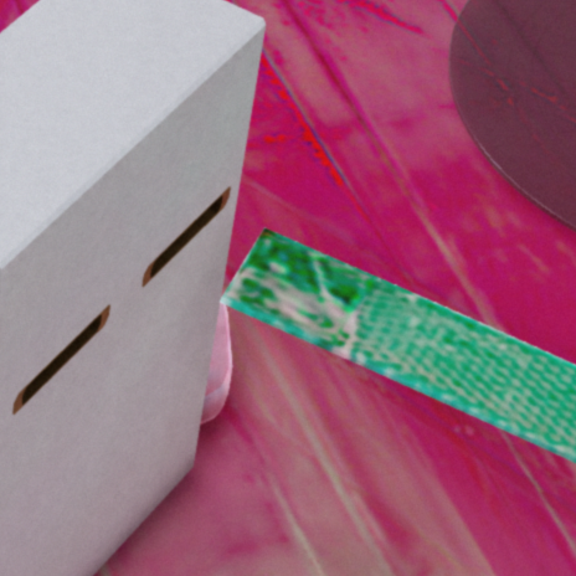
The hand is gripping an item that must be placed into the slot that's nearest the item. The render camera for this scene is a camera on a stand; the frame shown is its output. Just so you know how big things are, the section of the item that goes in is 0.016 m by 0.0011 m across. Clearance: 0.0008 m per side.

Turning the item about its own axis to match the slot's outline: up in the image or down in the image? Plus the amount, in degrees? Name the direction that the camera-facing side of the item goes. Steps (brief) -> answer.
Across its leading end, its midline runs from (220, 299) to (263, 229)
Matched to the slot, that would run from (220, 298) to (263, 230)
So it's rolled about 1° down in the image
Final answer: Up, 1°
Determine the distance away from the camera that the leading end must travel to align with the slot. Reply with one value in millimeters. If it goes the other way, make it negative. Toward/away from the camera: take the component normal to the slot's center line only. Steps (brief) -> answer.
Leading end at (242, 264), slot at (187, 236)
Gap along the axis ≈ 8.7 mm
Pushed straight in, it lands at (187, 236)
Its miss has a component of 0.0 px farther from the camera
Scale that way ≈ 2.52 px/mm
Offset = 0.0 / 2.52 = 0.0 mm
Final answer: 0.0
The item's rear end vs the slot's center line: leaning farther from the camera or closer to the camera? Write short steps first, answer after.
If it were straight, the item would be seen about 72° from end-on
It's seen about 84° from end-on
Its rear end leans 84 - 72 = 12° farther from the camera, so its leading end points closer to the camera
Final answer: Farther
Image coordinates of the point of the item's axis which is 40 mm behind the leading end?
(520, 397)
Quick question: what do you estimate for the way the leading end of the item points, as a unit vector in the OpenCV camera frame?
[-0.88, -0.44, 0.18]
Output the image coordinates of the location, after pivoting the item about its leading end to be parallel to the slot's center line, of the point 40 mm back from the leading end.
(511, 400)
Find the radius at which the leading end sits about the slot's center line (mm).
0.0 mm
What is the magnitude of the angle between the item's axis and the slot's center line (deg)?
12°
